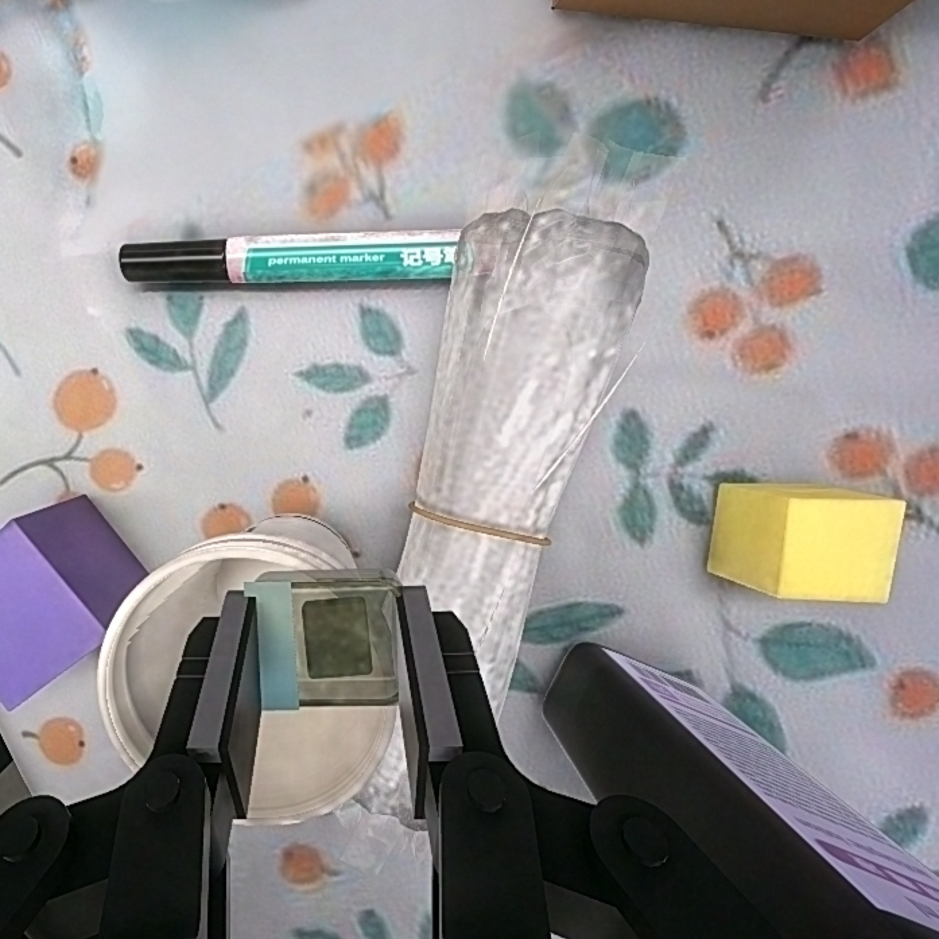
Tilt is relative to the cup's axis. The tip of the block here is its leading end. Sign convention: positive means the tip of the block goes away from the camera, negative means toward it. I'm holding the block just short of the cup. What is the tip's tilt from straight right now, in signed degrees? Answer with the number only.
5
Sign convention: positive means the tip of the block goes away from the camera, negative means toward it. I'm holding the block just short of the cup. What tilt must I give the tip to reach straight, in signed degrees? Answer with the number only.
-5
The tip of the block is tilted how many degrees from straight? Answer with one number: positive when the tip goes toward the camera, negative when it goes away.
-5°
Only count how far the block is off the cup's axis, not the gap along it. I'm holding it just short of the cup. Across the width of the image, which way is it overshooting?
To the right.
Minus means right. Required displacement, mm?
15.4 mm
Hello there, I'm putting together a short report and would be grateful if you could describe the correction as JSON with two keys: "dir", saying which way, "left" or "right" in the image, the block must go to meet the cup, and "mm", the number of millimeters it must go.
{"dir": "left", "mm": 15.4}
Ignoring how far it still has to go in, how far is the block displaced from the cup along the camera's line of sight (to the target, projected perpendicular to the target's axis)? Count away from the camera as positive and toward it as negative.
-25.1 mm
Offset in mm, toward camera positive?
25.1 mm
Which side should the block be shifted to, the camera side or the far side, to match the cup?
The far side, 25.1 mm.
